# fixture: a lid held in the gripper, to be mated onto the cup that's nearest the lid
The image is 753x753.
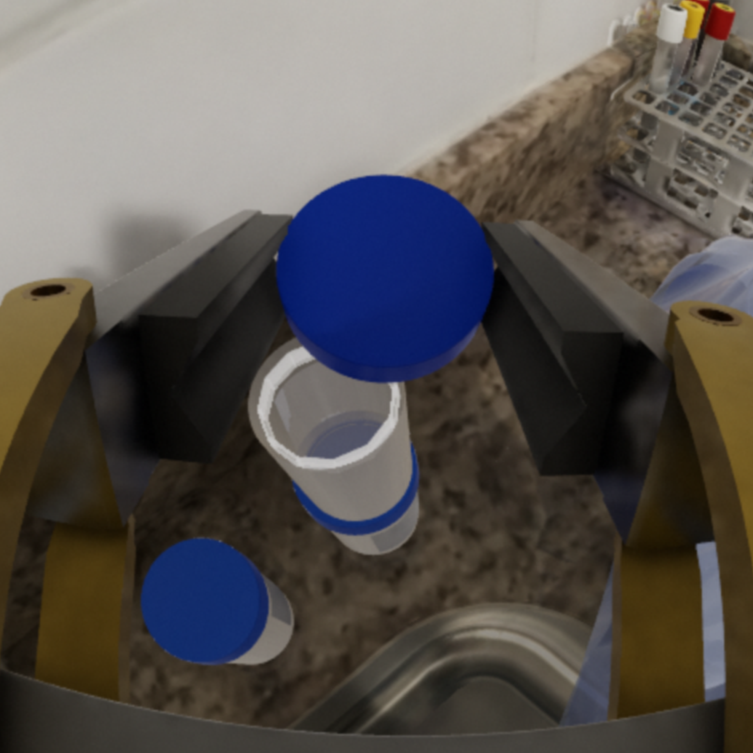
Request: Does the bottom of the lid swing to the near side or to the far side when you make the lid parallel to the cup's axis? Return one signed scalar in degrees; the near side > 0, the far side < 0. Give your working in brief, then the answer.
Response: Bottom at (384, 283)
10 mm back along its center line: (385, 262)
If it were straight, that would be at (378, 253)
The difference has a component of 9.2 px to the near side
At about 3.57 px/mm, that's 9.2 / 3.57 = 2.6 mm
Its top leans asin(2.6 / 10) = 15° that way, so its bottom points to the far side
Final answer: 15
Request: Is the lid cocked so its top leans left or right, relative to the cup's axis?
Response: Right
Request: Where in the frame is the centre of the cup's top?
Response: (326, 397)
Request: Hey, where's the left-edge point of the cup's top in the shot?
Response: (258, 416)
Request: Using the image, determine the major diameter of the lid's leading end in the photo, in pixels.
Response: 204 px
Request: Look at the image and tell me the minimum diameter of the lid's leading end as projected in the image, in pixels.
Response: 183 px
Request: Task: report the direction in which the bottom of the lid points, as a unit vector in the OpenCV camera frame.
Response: [-0.07, 0.43, 0.90]
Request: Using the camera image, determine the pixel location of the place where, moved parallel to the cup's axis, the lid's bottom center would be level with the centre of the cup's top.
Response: (400, 375)
